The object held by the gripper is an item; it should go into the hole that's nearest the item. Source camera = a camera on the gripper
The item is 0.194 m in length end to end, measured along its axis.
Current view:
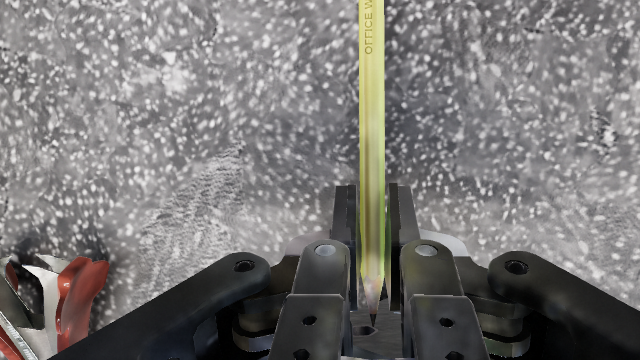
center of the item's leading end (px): (373, 326)
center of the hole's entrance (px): (361, 330)
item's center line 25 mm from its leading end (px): (372, 249)
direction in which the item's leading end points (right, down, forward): [0.01, 1.00, 0.07]
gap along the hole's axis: 0 mm
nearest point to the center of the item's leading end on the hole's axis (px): (361, 330)
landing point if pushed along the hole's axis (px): (373, 326)

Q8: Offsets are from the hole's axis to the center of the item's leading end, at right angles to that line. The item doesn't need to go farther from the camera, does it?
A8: No, it doesn't.

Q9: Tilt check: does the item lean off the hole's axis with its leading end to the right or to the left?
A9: left
